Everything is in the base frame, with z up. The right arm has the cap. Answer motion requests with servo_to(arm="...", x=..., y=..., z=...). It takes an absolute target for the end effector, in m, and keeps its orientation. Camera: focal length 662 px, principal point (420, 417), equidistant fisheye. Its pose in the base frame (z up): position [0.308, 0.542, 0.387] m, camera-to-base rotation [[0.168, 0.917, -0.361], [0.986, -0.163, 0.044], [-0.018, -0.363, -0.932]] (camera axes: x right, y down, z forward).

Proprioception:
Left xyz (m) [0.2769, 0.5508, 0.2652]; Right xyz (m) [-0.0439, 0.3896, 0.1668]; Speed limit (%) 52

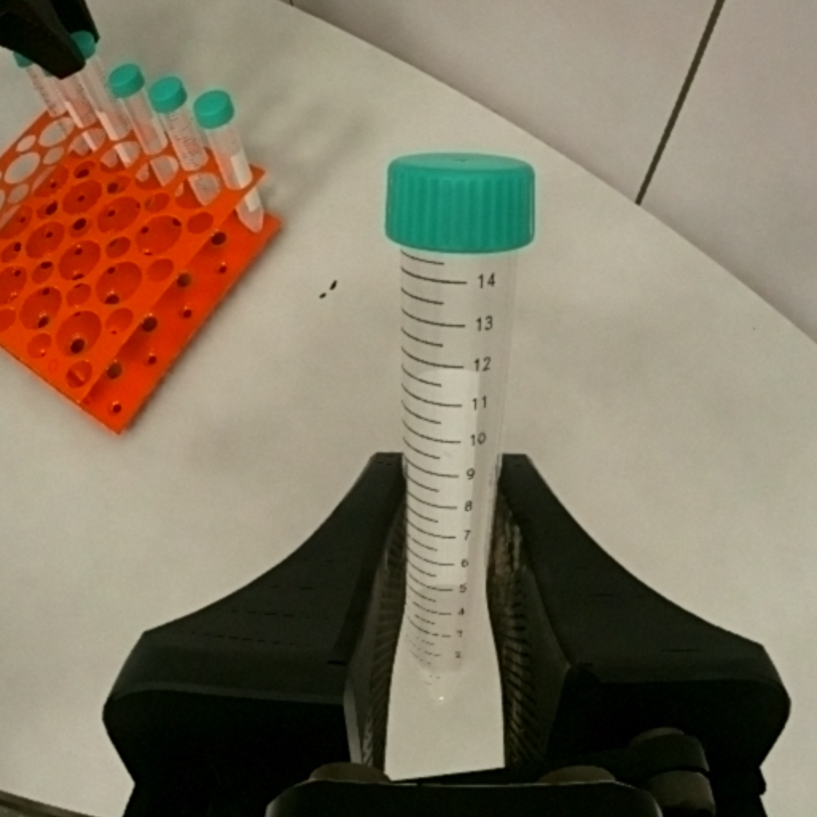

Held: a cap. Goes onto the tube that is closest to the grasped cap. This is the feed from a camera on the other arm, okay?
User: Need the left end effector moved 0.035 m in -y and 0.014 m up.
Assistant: servo_to(arm="left", x=0.2769, y=0.5158, z=0.2792)
